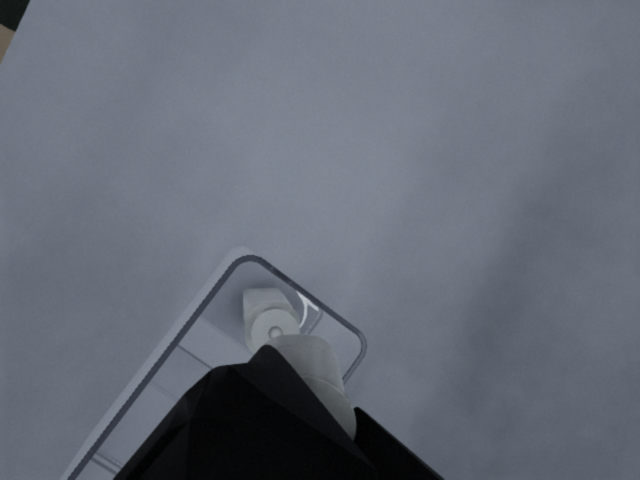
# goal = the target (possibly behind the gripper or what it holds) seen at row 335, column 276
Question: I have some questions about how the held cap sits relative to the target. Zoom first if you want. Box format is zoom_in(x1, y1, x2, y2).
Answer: zoom_in(210, 290, 360, 440)
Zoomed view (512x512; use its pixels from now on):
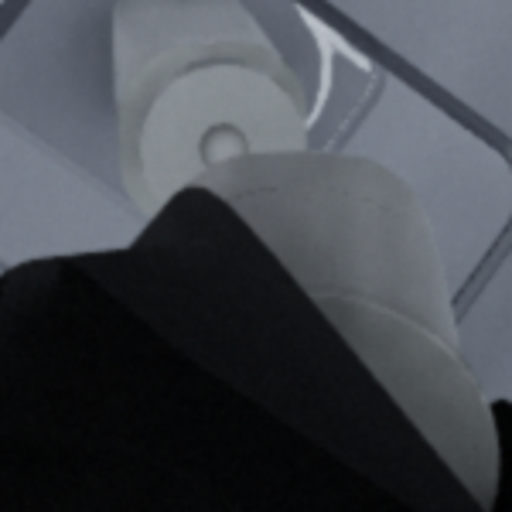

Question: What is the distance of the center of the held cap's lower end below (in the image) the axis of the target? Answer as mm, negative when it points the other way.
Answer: -1.6

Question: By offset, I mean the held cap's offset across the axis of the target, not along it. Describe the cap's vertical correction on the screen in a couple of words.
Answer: Move it down

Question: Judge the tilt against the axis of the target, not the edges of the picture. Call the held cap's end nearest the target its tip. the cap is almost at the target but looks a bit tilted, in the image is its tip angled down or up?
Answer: its tip is angled up.
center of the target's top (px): (226, 153)
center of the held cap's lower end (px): (295, 278)

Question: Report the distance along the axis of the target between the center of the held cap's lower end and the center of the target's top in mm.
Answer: Hard to tell when looking along the axis: roughly 40 to 61 mm. A side view would help.
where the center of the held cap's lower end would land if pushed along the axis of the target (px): (227, 139)
